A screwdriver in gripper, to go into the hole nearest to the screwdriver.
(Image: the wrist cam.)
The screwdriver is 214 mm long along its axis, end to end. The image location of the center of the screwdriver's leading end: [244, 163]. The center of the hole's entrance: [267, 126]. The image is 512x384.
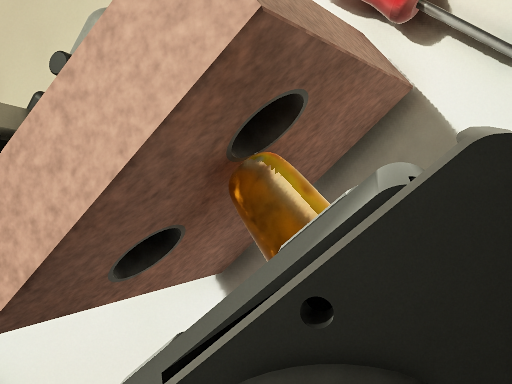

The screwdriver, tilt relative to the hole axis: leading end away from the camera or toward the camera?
Toward
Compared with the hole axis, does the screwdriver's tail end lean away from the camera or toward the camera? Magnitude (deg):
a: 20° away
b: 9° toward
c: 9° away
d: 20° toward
c
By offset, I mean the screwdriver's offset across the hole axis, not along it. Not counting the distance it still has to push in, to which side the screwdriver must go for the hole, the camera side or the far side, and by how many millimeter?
To the camera side, 6.1 mm.
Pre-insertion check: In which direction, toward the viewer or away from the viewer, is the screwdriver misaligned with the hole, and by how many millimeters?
Away from the viewer, 6.1 mm
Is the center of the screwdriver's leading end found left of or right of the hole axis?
Left
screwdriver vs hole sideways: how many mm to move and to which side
11.7 mm, right
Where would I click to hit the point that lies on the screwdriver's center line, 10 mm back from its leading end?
[265, 189]
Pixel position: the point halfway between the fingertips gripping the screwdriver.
[362, 300]
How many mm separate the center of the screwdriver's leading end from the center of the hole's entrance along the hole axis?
1.7 mm
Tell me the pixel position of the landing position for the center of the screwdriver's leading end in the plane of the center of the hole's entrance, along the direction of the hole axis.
[241, 158]
